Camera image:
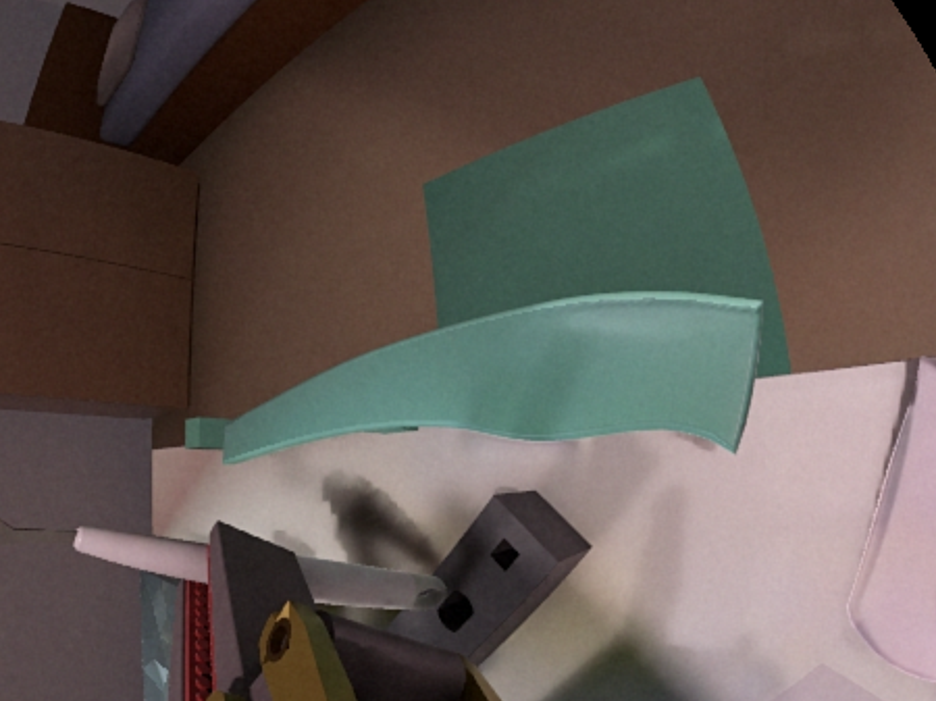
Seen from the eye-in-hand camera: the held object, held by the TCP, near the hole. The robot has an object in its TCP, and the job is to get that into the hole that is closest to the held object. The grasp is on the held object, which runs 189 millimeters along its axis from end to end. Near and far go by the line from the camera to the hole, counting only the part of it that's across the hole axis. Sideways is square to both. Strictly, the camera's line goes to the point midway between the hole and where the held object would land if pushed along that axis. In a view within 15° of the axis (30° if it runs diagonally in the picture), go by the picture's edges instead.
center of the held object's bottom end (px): (441, 594)
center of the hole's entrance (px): (455, 611)
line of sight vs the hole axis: 36°
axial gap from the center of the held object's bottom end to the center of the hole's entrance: 3.7 mm
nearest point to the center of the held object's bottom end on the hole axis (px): (449, 613)
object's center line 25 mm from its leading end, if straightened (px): (400, 606)
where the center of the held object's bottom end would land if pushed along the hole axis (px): (446, 592)
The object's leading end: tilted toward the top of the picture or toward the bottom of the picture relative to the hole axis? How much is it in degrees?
down, 13°
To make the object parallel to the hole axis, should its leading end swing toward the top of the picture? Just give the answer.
yes
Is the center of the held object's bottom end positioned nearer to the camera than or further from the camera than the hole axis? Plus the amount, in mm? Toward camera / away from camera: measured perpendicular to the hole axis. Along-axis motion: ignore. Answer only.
further, 1.1 mm
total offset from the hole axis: 8.5 mm
